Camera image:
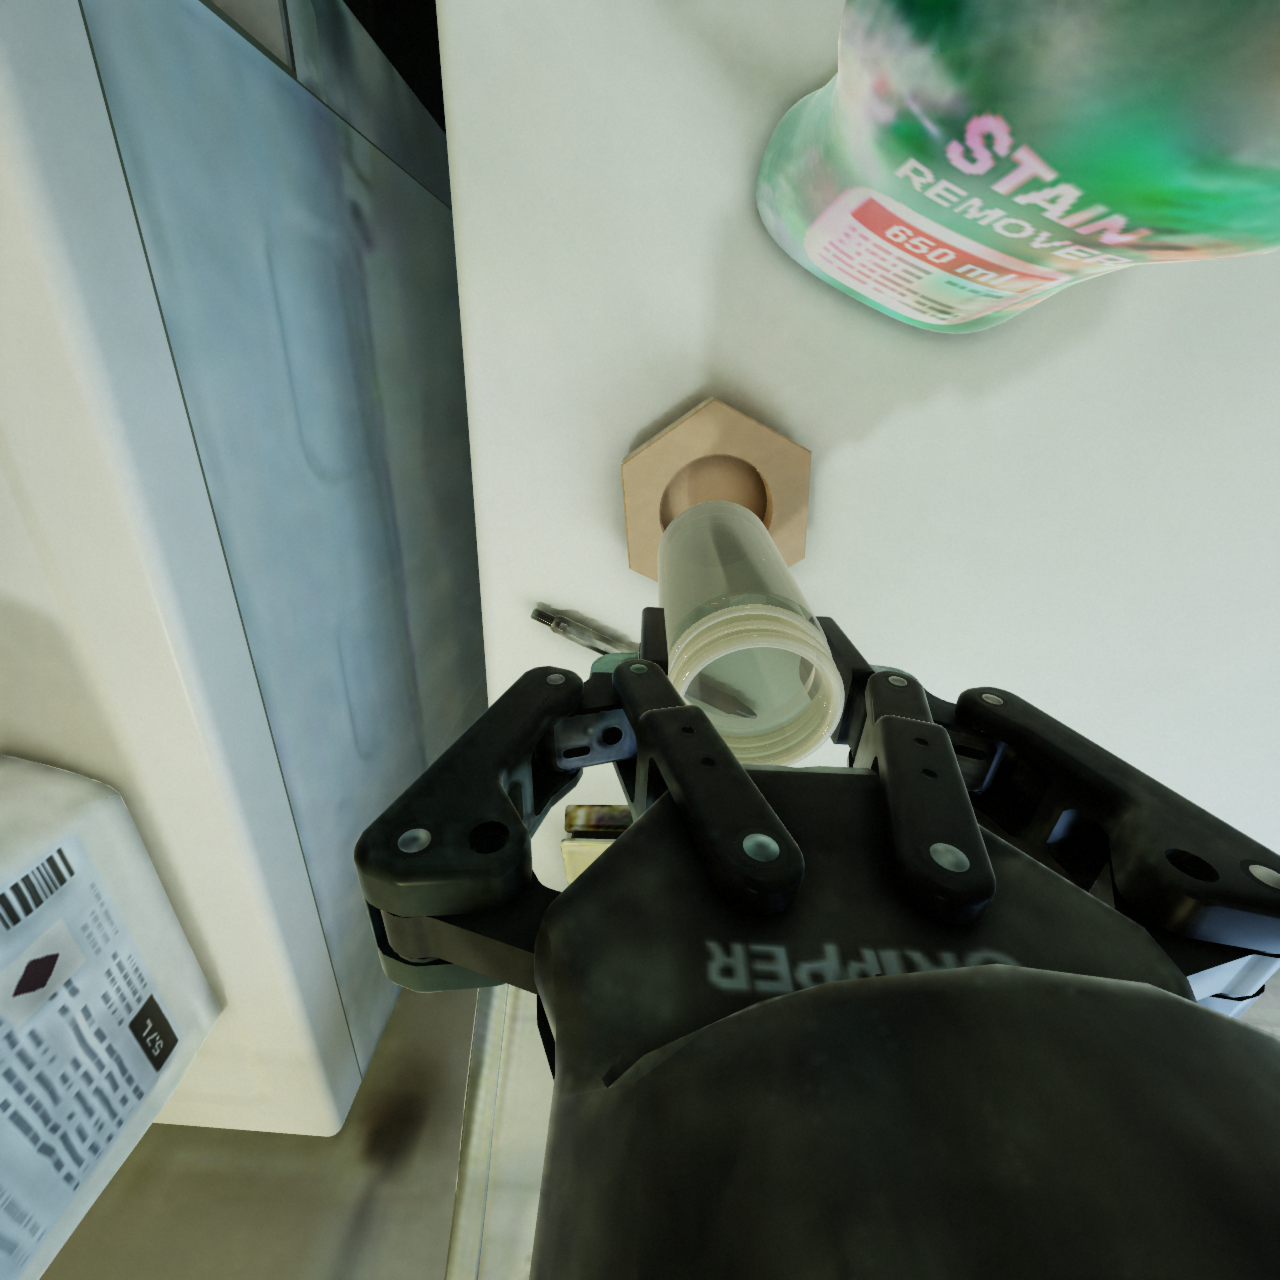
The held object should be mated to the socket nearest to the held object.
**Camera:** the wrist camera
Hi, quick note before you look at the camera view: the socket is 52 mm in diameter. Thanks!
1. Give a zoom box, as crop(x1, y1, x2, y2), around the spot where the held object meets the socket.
crop(520, 360, 930, 770)
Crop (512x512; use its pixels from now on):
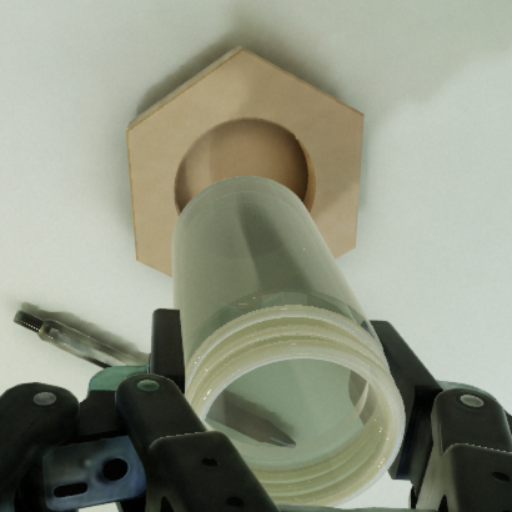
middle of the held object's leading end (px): (241, 242)
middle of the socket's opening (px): (244, 191)
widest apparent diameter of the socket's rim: 145 px
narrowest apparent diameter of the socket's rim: 137 px
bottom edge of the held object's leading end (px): (237, 304)
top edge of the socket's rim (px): (248, 117)
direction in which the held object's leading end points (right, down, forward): [0.02, -0.50, 0.86]
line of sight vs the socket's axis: 14°
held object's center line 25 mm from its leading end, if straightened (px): (249, 266)
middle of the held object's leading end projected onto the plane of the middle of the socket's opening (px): (234, 220)

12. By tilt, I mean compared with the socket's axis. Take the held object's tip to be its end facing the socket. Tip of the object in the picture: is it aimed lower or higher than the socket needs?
higher

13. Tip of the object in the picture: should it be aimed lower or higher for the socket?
lower

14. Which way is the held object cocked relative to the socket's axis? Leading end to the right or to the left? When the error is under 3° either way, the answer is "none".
none

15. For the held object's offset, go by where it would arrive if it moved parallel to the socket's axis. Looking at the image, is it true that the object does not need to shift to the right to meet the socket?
No

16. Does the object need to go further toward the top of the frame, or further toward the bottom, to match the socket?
Further toward the top

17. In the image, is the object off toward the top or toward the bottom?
Bottom
